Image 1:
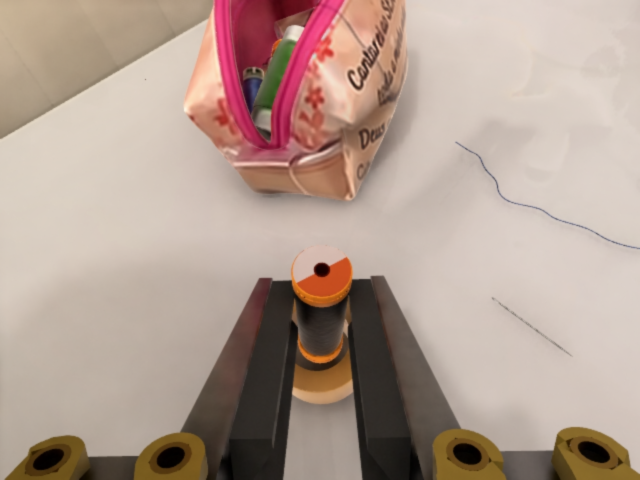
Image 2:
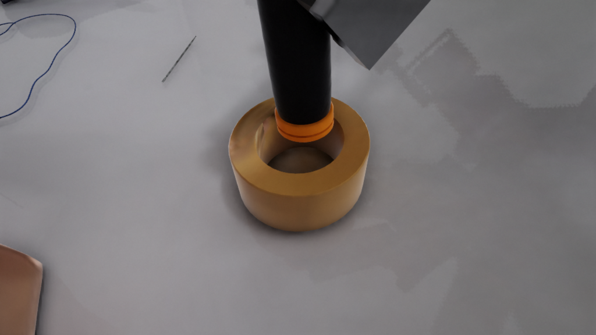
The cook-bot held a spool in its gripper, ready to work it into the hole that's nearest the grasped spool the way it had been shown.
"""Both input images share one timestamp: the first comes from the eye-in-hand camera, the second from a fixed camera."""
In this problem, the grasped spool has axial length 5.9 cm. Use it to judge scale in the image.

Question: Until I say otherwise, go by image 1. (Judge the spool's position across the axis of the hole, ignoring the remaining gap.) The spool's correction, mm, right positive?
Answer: -0.9 mm
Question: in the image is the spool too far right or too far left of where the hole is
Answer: too far right
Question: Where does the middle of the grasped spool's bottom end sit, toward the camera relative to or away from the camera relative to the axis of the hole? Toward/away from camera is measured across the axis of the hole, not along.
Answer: toward
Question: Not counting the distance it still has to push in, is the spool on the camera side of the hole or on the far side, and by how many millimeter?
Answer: On the camera side, 3.7 mm.
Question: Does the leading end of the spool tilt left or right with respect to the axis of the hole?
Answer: left
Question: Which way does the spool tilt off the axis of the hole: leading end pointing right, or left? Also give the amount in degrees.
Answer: 5° left
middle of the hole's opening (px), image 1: (316, 335)
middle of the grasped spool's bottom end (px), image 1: (320, 341)
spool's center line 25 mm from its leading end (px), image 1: (320, 316)
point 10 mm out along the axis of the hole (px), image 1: (314, 327)
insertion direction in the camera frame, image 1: [0.09, 0.53, 0.84]
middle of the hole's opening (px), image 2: (299, 138)
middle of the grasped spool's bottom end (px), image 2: (305, 123)
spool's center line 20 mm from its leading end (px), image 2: (299, 67)
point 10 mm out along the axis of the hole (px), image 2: (299, 114)
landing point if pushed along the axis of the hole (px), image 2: (305, 130)
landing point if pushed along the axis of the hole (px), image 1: (320, 343)
